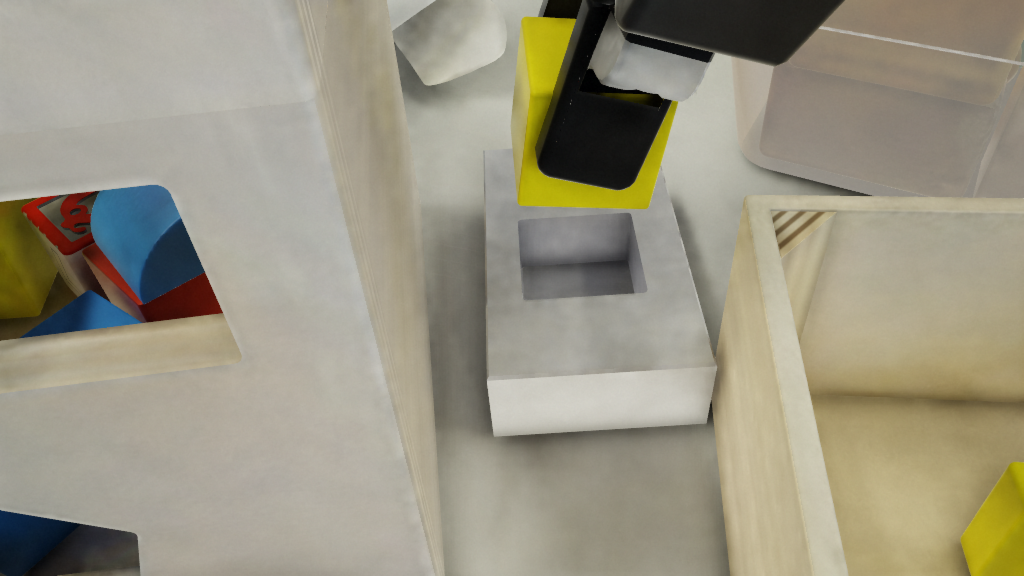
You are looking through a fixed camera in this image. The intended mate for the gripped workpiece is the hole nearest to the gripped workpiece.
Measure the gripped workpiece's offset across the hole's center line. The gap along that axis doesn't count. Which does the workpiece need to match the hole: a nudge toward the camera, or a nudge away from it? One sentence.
It needs a nudge away from the camera.

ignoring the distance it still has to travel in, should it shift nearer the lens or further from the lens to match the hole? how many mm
further from the lens, 1.9 mm
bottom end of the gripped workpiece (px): [576, 167]

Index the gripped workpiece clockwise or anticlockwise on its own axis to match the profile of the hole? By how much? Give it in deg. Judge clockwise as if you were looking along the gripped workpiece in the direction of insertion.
1° clockwise

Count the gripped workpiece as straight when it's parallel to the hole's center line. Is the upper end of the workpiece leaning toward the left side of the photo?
No
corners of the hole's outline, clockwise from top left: [517, 219], [630, 212], [648, 292], [522, 300]
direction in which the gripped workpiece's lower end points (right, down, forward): [-0.09, 0.68, 0.73]
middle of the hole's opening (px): [579, 254]
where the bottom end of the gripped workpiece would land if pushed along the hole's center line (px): [576, 259]

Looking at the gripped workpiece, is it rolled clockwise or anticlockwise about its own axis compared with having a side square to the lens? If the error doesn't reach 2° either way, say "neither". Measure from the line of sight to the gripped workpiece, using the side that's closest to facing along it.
anticlockwise
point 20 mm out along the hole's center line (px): [579, 194]
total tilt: 9°
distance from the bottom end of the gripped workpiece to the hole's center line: 2.1 mm
